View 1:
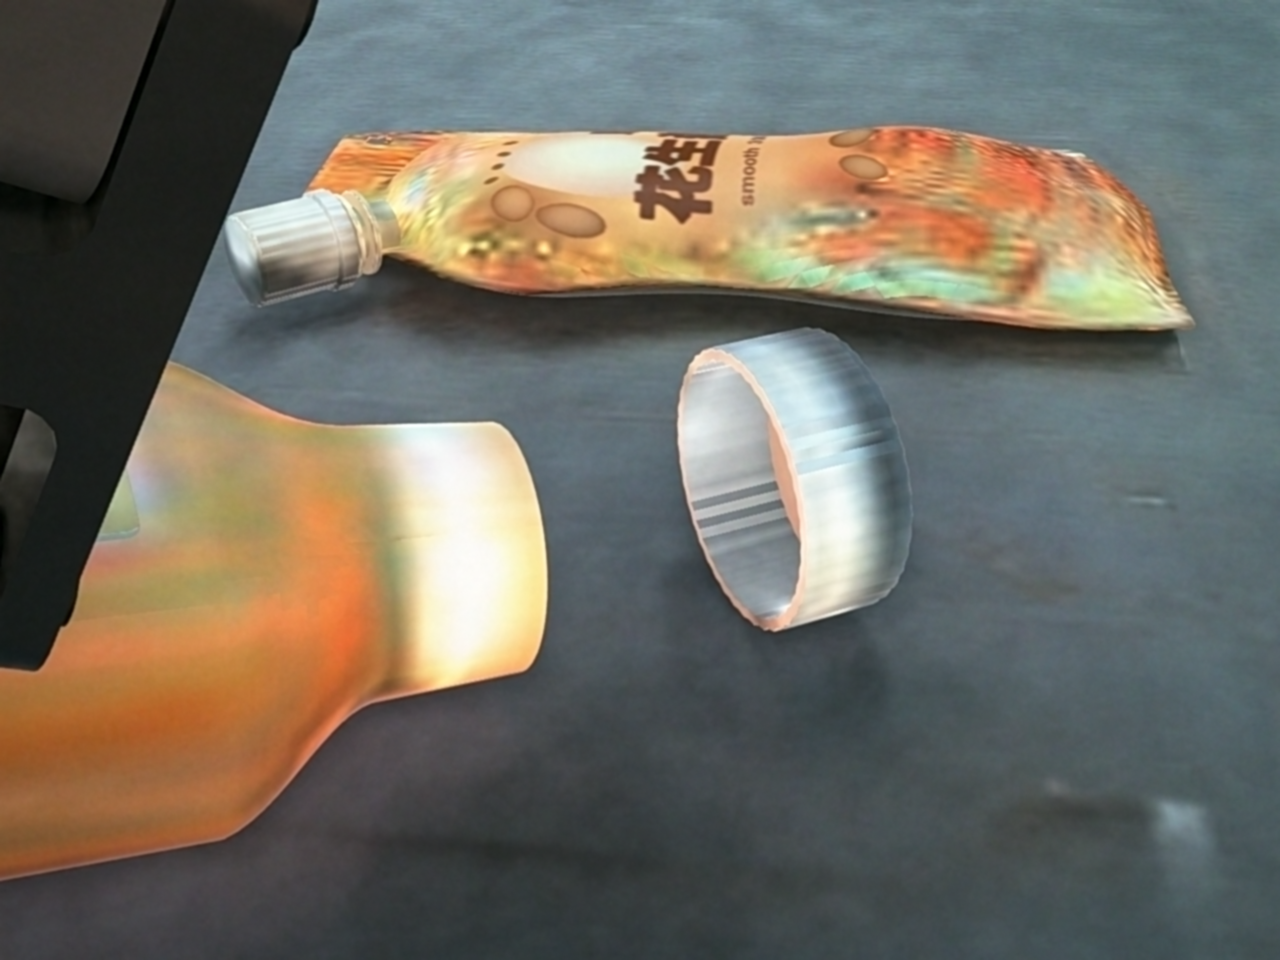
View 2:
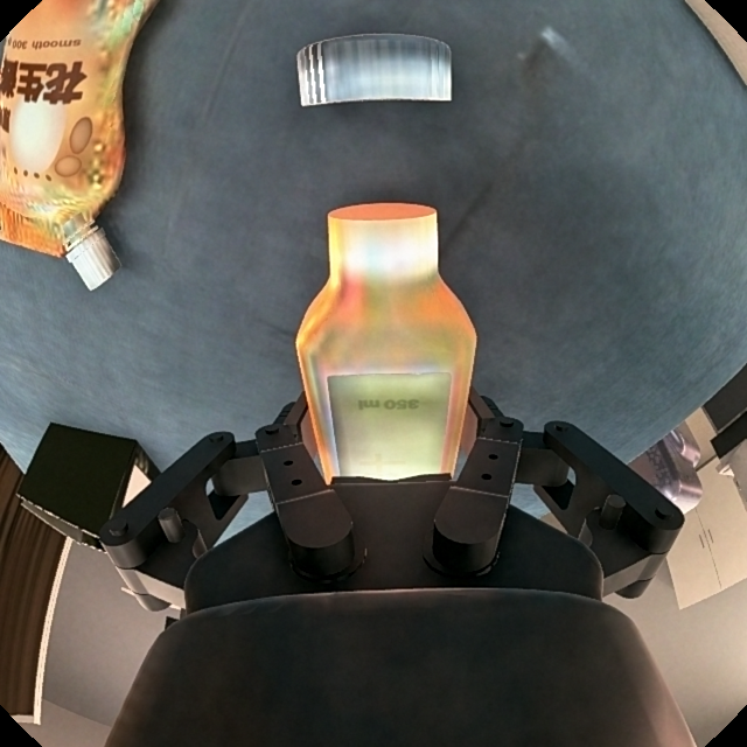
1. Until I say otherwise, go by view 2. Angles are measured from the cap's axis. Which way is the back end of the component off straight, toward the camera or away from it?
Toward the camera, by 9°.
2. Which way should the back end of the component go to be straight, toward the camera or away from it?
Away from the camera, by 9°.
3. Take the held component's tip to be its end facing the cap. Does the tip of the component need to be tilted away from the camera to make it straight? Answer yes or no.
no
